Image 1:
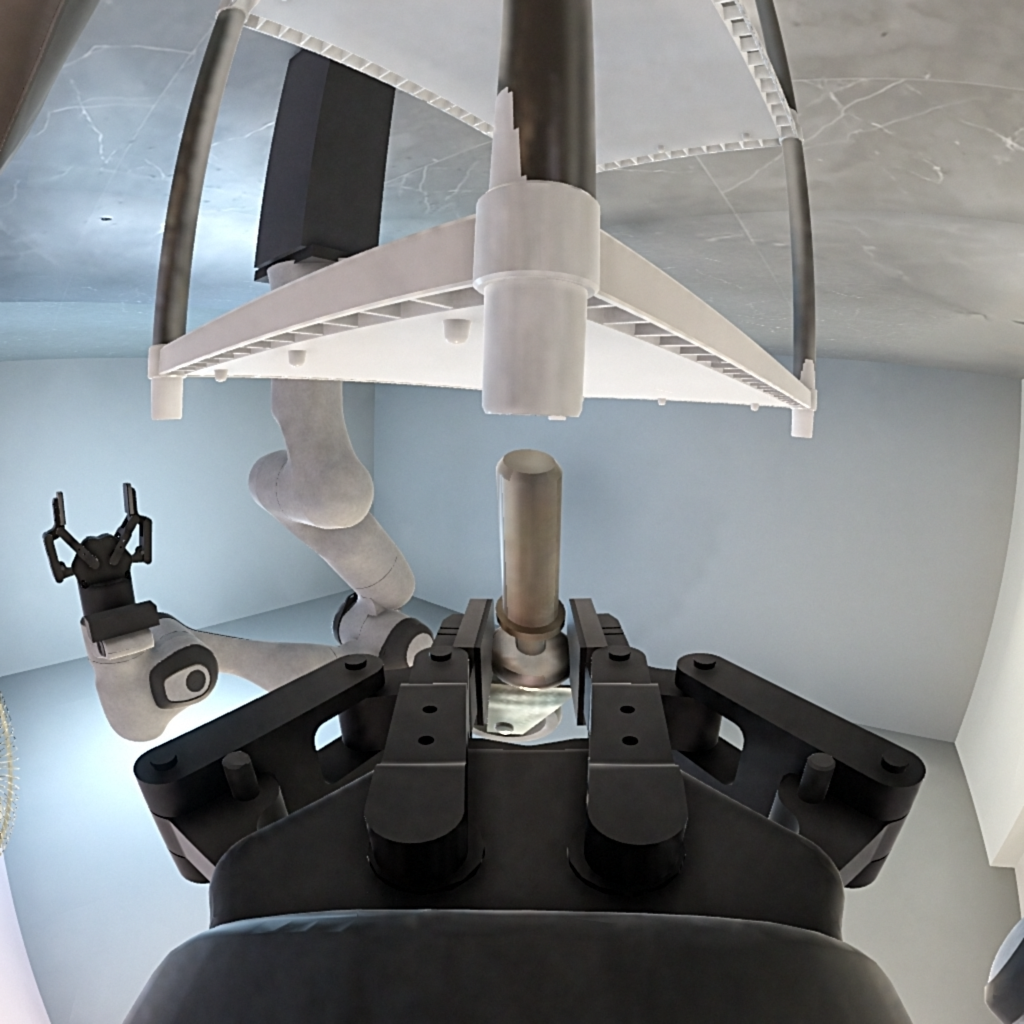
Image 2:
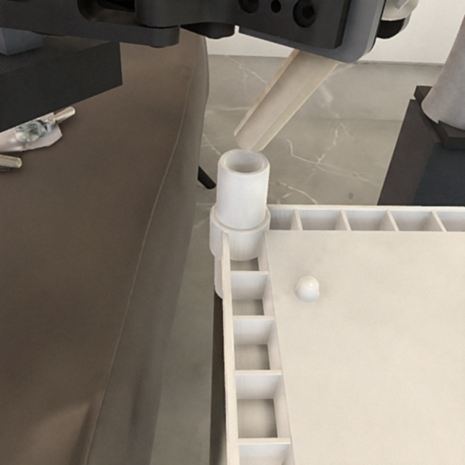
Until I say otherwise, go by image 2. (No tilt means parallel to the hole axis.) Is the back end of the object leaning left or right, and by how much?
Right, 25°
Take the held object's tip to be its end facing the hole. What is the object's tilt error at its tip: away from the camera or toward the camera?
The tip is off by 16° away from the camera.
